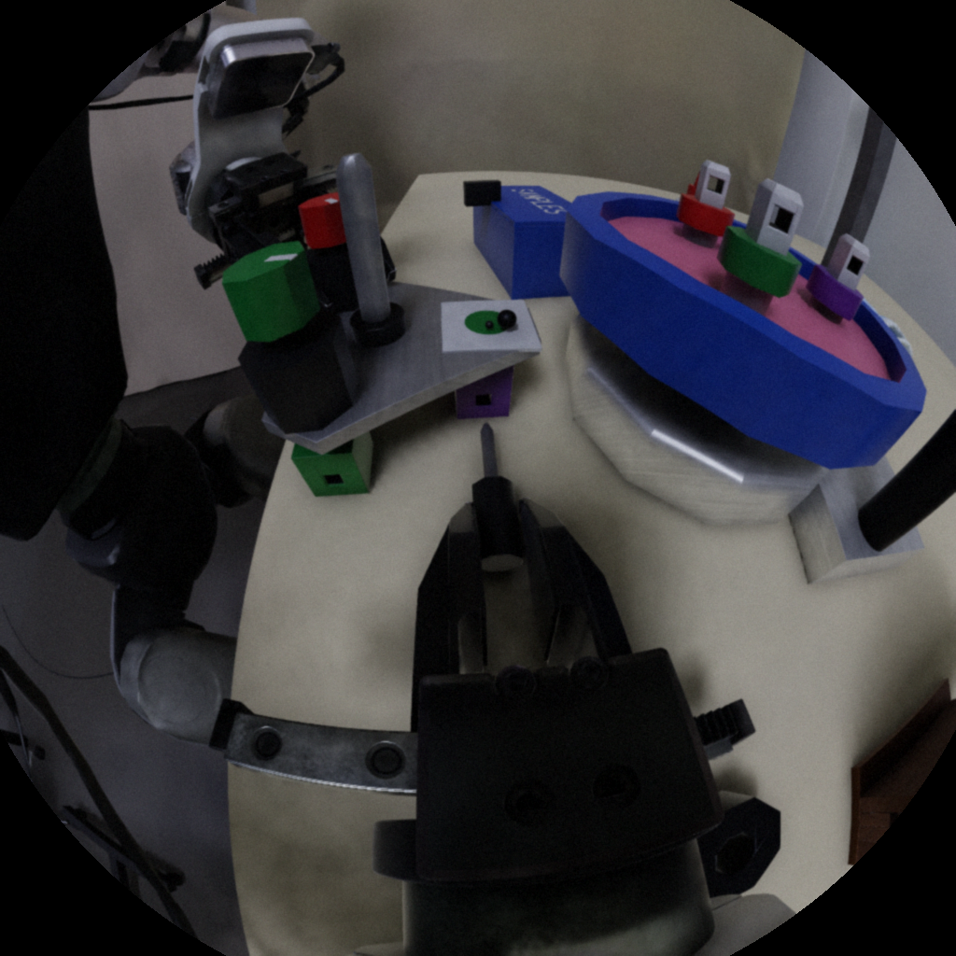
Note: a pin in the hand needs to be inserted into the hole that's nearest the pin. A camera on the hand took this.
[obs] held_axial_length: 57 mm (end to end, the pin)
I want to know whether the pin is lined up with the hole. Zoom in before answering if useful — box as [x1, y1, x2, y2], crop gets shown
[430, 360, 570, 500]
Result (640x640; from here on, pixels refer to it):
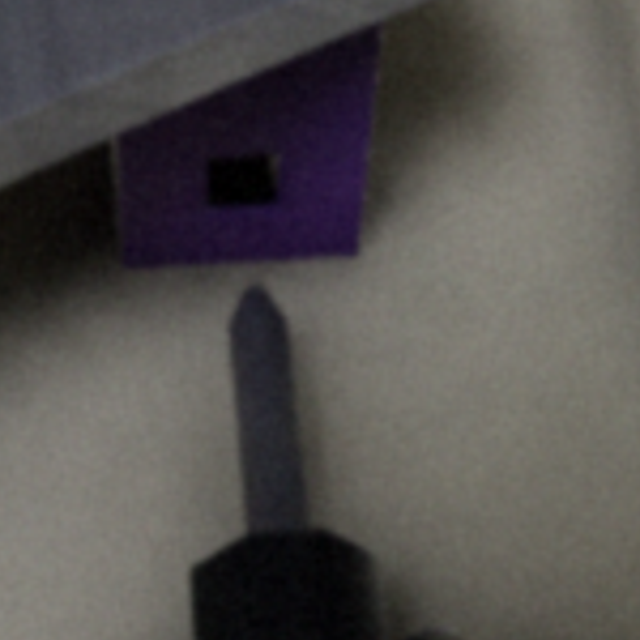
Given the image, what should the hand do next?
Move the pin 2 mm to the near side. Then push it straight in.
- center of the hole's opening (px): (243, 185)
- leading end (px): (254, 291)
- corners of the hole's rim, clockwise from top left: (207, 162), (278, 157), (277, 208), (208, 213)
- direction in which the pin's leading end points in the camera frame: [-0.06, -0.83, 0.56]
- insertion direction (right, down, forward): [-0.09, -0.83, 0.55]
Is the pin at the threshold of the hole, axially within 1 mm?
no
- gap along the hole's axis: 10 mm
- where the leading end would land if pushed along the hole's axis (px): (242, 205)
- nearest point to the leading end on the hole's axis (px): (255, 271)
